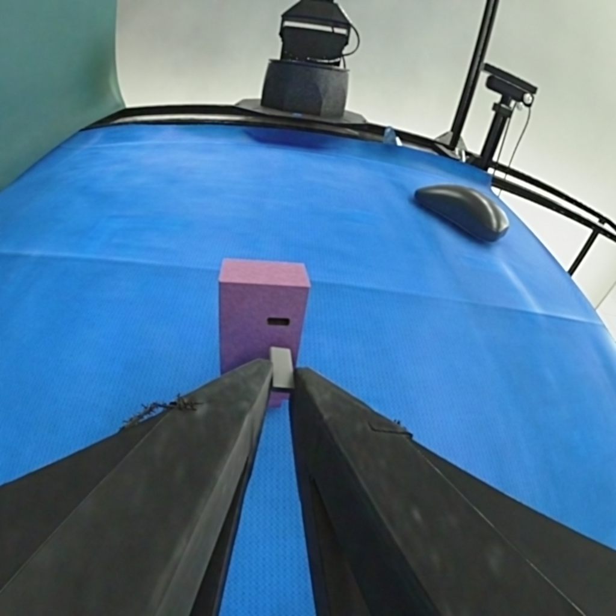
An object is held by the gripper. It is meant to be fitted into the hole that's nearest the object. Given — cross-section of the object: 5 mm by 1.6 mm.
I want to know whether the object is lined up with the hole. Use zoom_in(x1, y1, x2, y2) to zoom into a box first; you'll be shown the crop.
zoom_in(210, 300, 340, 430)
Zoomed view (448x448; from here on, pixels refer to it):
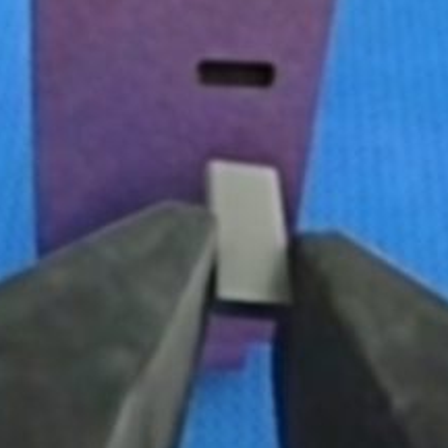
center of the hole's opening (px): (236, 74)
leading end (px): (240, 173)
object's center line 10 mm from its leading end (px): (249, 274)
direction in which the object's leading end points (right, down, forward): [-0.13, -0.52, 0.85]
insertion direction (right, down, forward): [-0.14, -0.53, 0.83]
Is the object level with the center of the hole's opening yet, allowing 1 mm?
no
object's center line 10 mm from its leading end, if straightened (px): (251, 276)
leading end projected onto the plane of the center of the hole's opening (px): (232, 107)
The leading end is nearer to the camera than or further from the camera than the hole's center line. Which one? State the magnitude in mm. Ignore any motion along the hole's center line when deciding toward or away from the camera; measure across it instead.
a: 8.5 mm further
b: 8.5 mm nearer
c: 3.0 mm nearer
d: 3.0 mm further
d
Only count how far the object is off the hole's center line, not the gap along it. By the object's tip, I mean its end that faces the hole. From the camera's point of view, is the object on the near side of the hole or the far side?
The far side.
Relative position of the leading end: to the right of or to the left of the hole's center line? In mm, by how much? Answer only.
0.5 mm left
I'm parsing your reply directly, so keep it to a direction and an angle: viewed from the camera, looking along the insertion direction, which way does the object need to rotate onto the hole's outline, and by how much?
counterclockwise 6.0°
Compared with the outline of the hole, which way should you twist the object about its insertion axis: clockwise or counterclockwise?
Twist it counterclockwise.
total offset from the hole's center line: 3.1 mm
